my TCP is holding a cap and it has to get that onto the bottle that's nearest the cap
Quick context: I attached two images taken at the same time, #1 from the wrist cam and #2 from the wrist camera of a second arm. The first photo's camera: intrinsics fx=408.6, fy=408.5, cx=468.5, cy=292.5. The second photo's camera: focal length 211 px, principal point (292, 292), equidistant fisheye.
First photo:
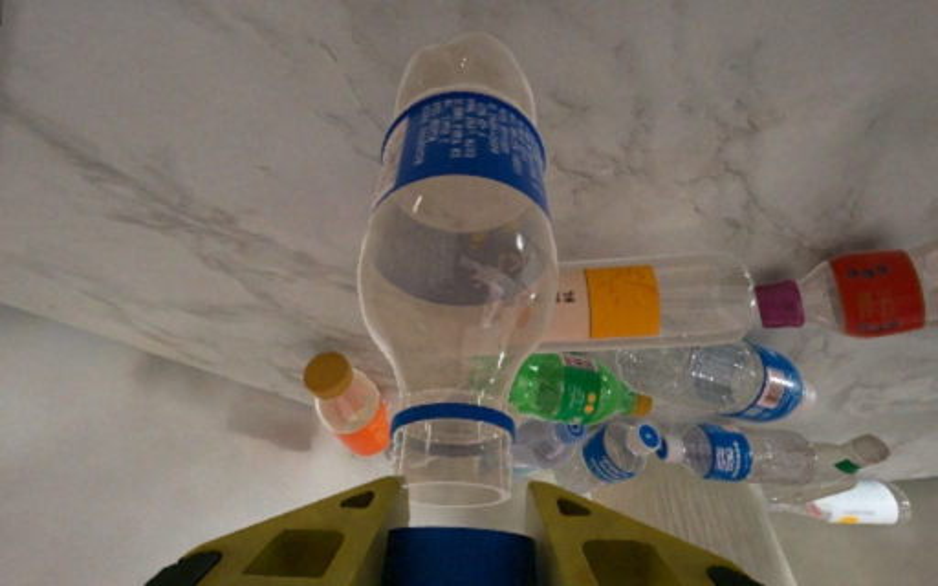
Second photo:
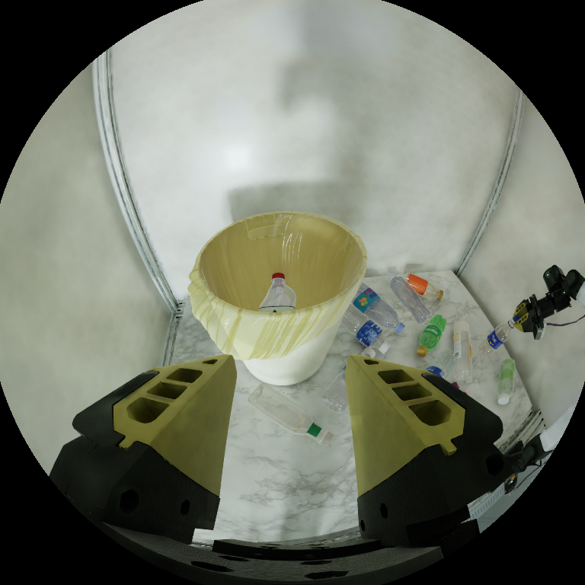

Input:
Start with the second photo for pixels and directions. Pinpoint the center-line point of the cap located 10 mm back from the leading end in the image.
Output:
(518, 319)
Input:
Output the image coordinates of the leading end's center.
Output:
(516, 321)
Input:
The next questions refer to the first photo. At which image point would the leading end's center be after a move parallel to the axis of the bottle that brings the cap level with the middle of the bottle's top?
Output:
(460, 492)
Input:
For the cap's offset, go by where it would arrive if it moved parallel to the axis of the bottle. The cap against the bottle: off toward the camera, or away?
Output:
toward the camera
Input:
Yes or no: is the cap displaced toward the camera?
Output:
Yes
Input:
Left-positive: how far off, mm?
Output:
-2 mm
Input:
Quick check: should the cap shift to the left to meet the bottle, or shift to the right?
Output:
It should shift to the left.
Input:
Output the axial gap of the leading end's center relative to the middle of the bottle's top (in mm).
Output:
8
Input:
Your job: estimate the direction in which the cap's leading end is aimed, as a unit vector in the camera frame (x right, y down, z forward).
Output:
[0.04, -0.79, 0.61]
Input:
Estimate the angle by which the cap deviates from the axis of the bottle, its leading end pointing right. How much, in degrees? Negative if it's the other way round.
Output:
1
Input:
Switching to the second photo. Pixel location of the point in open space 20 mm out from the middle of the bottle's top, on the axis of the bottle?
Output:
(517, 317)
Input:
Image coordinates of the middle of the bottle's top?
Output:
(513, 321)
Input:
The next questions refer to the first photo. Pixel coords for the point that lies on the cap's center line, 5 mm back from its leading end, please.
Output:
(457, 571)
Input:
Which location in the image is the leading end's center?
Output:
(458, 538)
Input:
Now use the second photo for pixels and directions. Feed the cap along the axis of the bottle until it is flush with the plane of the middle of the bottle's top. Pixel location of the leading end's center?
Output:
(514, 322)
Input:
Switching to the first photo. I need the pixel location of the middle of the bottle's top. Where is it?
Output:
(450, 496)
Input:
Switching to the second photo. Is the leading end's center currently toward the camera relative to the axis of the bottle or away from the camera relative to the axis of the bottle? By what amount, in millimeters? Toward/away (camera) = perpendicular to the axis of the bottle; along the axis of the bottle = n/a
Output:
2 mm away
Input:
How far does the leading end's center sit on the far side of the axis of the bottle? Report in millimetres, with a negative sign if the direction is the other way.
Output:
2
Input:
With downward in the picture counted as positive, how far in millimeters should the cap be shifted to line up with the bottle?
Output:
-5 mm
